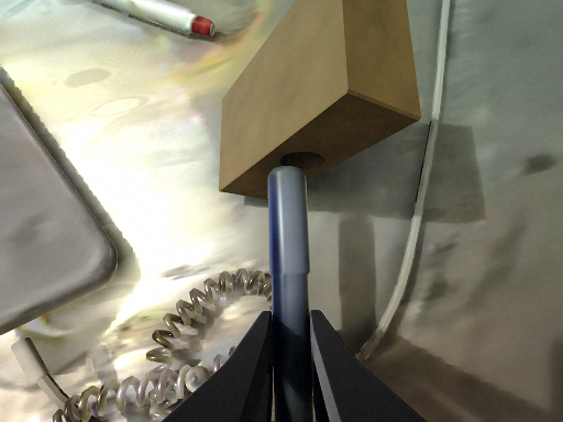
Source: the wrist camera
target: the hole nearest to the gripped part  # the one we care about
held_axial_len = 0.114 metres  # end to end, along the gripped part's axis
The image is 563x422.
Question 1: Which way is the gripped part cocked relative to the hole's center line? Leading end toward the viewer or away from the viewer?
toward

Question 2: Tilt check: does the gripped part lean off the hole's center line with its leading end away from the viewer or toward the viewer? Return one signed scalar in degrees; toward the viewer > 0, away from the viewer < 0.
3.9

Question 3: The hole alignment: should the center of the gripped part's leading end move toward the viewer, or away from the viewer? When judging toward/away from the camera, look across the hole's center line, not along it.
toward

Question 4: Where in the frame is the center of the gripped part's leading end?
x=286, y=170

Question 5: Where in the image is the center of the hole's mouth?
x=302, y=161

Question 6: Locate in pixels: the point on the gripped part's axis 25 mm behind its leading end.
x=288, y=243

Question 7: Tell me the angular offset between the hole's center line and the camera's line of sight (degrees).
66.4

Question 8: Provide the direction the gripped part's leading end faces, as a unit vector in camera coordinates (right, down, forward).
[-0.03, -0.98, 0.20]

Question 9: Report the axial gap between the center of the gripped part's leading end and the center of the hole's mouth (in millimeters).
2.5

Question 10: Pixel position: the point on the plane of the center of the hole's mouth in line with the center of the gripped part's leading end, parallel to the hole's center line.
x=286, y=163

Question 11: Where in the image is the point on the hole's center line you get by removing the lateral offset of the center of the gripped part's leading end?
x=302, y=168

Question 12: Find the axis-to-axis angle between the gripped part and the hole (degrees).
3.9
